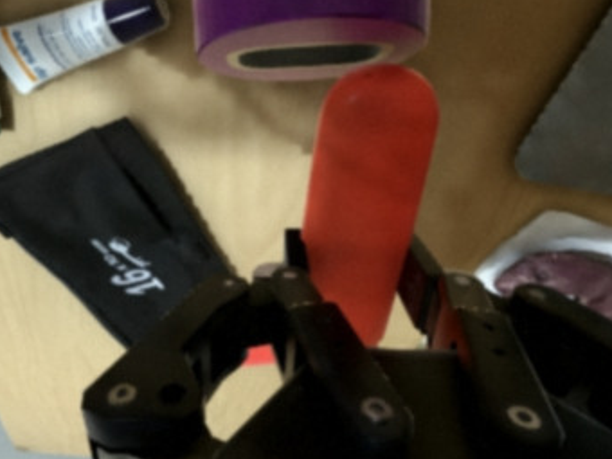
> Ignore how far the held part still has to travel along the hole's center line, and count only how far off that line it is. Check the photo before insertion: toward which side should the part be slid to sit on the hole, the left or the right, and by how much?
The left, 22.8 mm

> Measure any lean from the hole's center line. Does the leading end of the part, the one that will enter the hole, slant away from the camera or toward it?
toward

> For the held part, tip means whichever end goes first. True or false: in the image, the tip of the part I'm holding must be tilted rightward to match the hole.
False
